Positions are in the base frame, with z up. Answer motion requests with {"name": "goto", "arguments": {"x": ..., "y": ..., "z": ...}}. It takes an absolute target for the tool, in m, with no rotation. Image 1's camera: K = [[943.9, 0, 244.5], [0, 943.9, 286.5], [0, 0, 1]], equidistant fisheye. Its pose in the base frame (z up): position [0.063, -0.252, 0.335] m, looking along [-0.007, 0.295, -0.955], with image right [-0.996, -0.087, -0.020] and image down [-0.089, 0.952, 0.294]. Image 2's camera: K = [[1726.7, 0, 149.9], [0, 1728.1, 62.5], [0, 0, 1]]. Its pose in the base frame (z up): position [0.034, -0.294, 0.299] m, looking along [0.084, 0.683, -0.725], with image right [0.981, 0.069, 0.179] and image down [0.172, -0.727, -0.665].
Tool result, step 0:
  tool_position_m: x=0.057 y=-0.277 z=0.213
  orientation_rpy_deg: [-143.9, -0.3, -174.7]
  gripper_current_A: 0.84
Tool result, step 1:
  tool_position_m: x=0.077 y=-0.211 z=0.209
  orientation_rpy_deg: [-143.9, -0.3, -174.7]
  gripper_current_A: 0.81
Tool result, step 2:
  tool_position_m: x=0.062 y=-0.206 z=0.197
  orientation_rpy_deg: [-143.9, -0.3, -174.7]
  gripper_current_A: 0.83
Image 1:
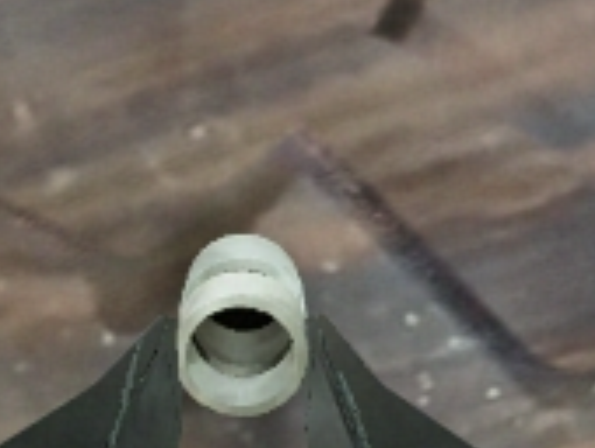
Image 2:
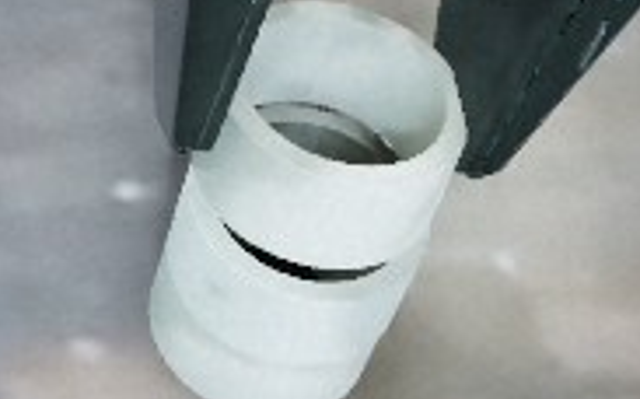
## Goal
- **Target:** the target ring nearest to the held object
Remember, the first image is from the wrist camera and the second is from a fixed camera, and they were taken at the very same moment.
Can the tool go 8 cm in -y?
{"name": "goto", "arguments": {"x": 0.062, "y": -0.286, "z": 0.197}}

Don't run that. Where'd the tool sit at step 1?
x=0.077 y=-0.211 z=0.209

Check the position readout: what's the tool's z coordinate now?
0.197 m
